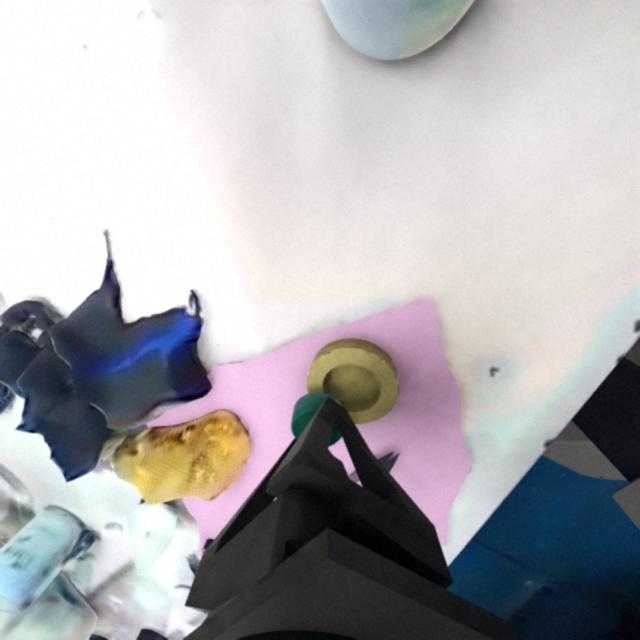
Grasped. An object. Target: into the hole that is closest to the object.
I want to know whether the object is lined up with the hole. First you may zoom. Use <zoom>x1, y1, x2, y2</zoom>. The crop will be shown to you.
<zoom>230, 310, 410, 490</zoom>
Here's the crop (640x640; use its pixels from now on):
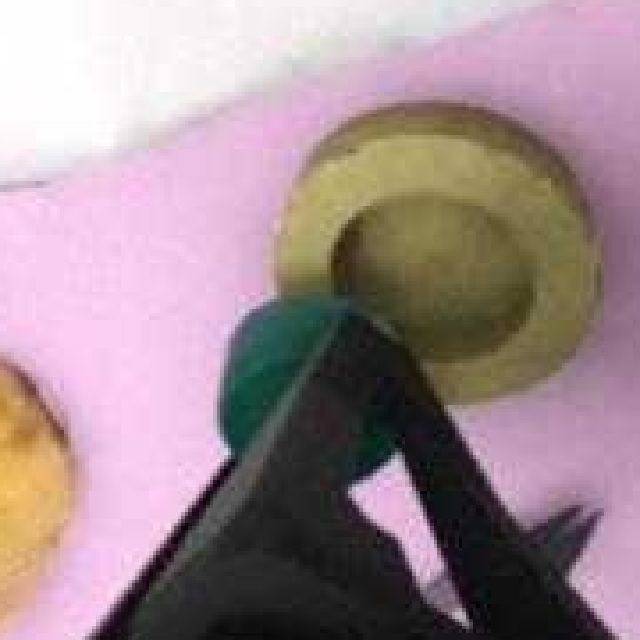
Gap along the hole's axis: 5 mm
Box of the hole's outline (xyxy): [328, 192, 536, 363]
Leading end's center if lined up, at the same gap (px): (429, 297)
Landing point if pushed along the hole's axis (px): (319, 348)
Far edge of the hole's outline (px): (413, 360)
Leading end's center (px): (314, 365)
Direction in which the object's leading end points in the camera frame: [0.03, -0.41, 0.91]
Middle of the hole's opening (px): (431, 281)
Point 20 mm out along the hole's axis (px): (422, 357)
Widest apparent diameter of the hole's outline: 210 px
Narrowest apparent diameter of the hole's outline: 169 px
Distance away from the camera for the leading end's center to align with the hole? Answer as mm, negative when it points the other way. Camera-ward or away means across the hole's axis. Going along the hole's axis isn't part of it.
-21
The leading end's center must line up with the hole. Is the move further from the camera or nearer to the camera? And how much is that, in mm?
Nearer, 21 mm
